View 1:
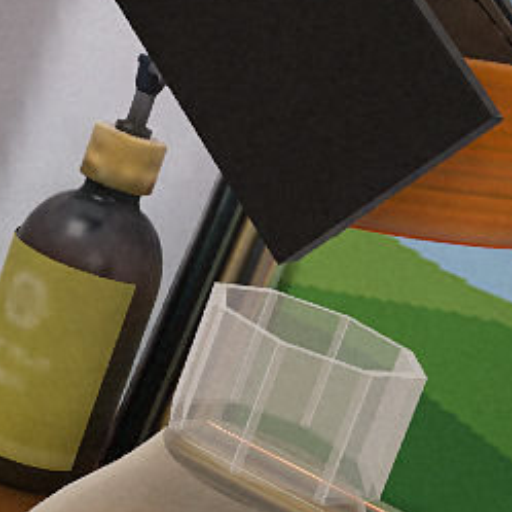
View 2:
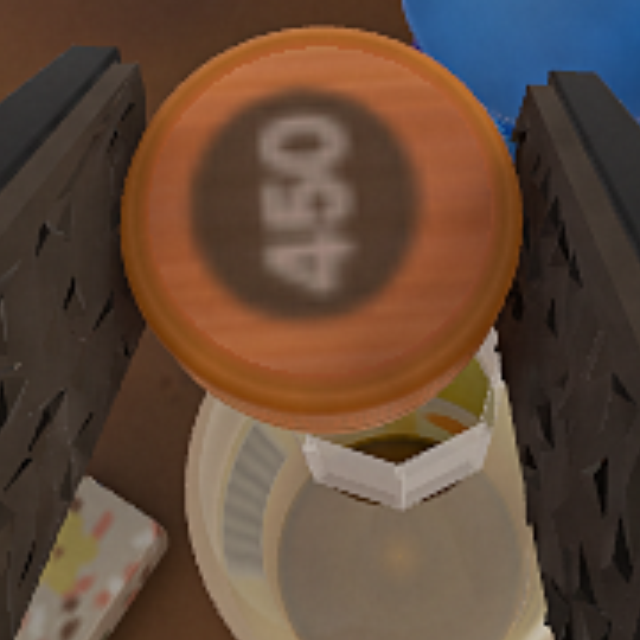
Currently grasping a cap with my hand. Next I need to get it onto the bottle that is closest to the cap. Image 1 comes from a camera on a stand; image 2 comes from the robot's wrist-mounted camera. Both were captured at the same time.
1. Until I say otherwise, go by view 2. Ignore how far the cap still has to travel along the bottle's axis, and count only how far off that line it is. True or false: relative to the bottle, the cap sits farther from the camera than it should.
True
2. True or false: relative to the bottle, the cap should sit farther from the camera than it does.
False
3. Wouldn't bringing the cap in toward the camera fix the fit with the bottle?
Yes
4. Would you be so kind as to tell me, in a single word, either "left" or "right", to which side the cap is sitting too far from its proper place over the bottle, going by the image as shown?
left
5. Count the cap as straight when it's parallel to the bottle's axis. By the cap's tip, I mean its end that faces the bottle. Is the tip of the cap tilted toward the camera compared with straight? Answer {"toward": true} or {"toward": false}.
{"toward": false}
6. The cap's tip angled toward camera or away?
away
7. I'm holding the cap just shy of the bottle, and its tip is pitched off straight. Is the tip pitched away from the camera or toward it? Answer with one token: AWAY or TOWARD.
AWAY
